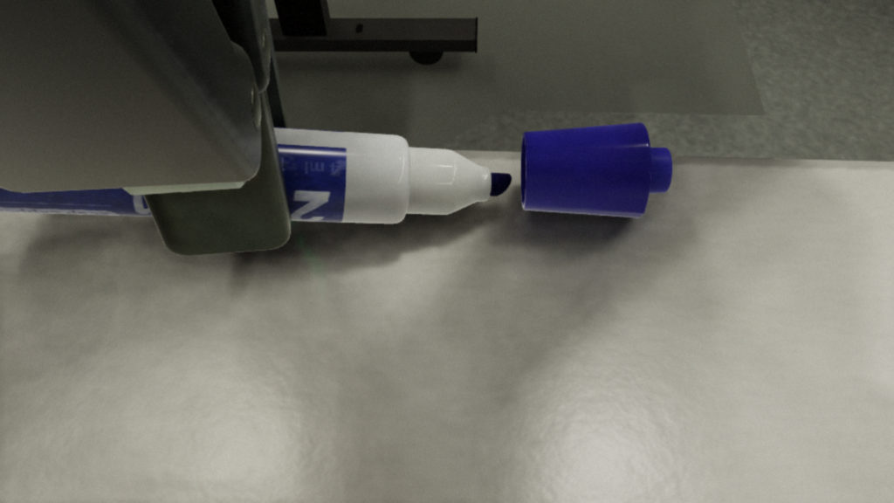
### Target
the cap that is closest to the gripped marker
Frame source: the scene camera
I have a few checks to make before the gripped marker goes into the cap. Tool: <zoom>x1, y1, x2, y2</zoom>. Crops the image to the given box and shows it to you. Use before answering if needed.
<zoom>390, 110, 570, 290</zoom>
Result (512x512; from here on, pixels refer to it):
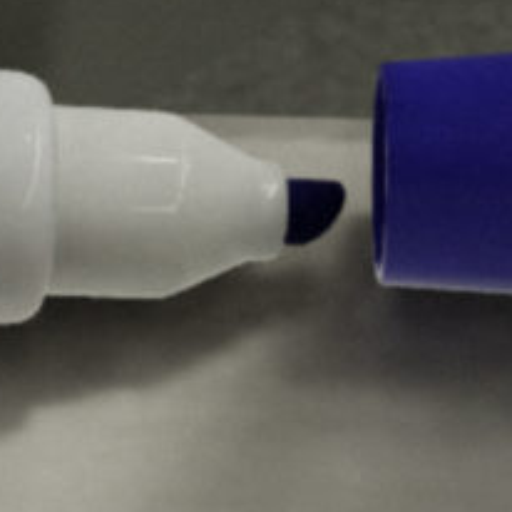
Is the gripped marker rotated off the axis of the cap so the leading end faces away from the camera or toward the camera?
Away
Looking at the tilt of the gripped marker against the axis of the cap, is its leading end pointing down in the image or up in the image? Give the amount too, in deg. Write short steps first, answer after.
Leading end at (341, 202)
20 mm back along its center line: (64, 188)
If it were straight, that would be at (61, 203)
The difference has a component of 15.4 px up in the image
At about 14.3 px/mm, that's 15.4 / 14.3 = 1.1 mm
Its back end leans asin(1.1 / 20) = 3° that way, so its leading end points down in the image
=> Down, 3°
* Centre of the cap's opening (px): (379, 174)
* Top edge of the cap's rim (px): (379, 77)
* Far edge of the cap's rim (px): (372, 175)
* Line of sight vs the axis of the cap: 86°
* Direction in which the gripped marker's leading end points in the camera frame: [0.98, 0.02, 0.22]
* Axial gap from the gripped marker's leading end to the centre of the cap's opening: 2.5 mm
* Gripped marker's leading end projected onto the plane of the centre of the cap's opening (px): (376, 202)
